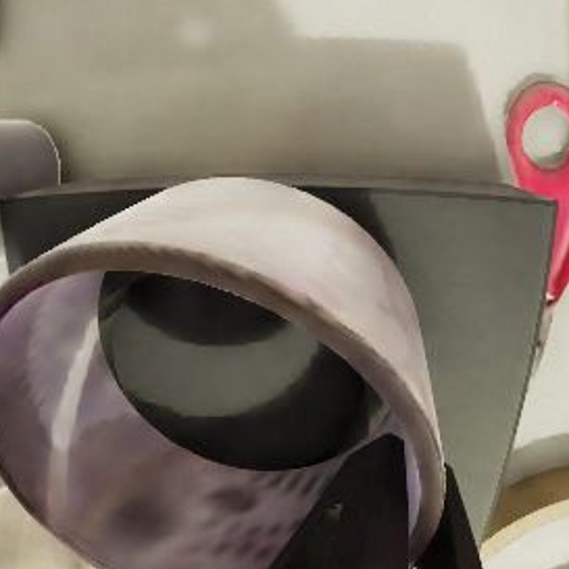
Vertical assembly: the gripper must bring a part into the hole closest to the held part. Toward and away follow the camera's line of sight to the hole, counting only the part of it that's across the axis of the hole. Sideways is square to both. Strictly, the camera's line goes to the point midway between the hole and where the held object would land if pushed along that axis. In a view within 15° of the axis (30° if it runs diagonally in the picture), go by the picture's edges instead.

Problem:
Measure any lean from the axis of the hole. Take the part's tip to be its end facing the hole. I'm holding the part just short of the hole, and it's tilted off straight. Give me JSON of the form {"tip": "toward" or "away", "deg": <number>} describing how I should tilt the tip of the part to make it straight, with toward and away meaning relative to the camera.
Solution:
{"tip": "away", "deg": 5}
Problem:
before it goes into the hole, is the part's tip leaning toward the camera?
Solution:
yes
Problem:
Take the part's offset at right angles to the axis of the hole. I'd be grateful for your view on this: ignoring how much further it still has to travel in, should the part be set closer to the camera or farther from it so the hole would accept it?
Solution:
farther
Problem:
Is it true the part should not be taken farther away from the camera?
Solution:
No
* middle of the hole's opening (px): [211, 420]
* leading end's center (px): [240, 354]
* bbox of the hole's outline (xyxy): [73, 268, 369, 527]
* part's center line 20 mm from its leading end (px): [216, 408]
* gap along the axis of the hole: 4.5 mm
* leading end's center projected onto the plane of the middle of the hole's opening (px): [244, 346]
